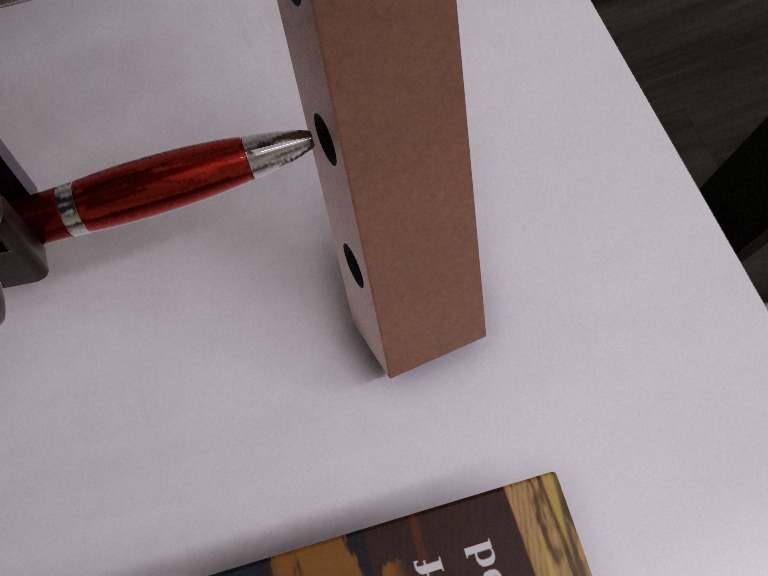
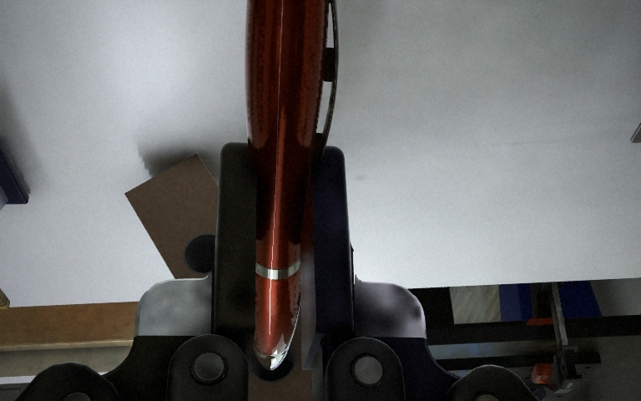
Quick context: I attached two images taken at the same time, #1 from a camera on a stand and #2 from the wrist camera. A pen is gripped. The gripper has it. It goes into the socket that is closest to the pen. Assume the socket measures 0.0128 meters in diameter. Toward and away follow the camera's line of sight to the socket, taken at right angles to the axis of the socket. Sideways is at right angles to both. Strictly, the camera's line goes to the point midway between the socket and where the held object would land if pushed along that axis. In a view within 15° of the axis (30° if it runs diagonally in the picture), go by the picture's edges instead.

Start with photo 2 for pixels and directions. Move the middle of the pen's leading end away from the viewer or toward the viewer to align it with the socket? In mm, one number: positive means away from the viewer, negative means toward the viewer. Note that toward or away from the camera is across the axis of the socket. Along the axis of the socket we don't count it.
2.4

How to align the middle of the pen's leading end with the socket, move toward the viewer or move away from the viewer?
Away

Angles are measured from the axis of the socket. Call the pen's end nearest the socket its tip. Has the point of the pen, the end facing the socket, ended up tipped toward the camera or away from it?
Toward the camera

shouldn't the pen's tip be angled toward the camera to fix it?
no

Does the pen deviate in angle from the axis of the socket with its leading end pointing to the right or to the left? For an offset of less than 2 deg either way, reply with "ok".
Left

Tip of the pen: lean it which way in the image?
Right
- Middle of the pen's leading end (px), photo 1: [312, 138]
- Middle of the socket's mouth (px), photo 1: [325, 139]
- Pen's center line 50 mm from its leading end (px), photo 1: [96, 203]
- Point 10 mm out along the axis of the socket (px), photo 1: [284, 154]
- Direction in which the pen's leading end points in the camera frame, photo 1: [0.95, -0.30, 0.04]
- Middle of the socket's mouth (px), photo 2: [271, 358]
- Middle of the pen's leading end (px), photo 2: [270, 364]
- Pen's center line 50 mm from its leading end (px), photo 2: [273, 263]
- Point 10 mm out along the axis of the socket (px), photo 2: [266, 346]
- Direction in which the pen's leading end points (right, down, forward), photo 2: [-0.07, 0.61, 0.79]
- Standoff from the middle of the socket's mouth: 3.1 mm
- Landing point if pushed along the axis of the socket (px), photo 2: [271, 367]
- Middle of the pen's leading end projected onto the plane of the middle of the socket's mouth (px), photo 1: [325, 133]

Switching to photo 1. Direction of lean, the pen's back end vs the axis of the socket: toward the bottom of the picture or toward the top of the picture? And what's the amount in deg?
Up, 3 deg

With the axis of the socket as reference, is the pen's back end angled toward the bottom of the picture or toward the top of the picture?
Up
